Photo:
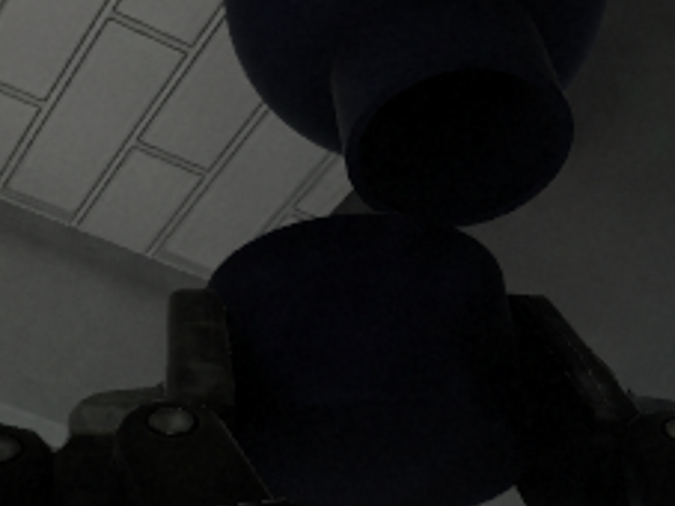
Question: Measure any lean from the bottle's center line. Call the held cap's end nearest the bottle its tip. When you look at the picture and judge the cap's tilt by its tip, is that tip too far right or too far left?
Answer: The tip is too far right.
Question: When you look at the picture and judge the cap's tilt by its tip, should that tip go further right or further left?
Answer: The tip should go further left.
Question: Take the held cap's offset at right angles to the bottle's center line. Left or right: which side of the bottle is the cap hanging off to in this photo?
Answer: left
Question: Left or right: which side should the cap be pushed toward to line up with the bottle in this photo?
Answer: right
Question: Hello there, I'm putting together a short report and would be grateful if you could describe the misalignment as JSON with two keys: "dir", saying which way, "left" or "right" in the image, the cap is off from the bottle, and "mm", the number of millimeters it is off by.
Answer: {"dir": "left", "mm": 20.4}
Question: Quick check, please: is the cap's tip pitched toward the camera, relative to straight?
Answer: Yes
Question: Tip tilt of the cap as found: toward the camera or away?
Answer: As found, the tip is tilted 11° toward the camera.
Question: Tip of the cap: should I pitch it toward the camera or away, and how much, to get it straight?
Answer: Away, 11°
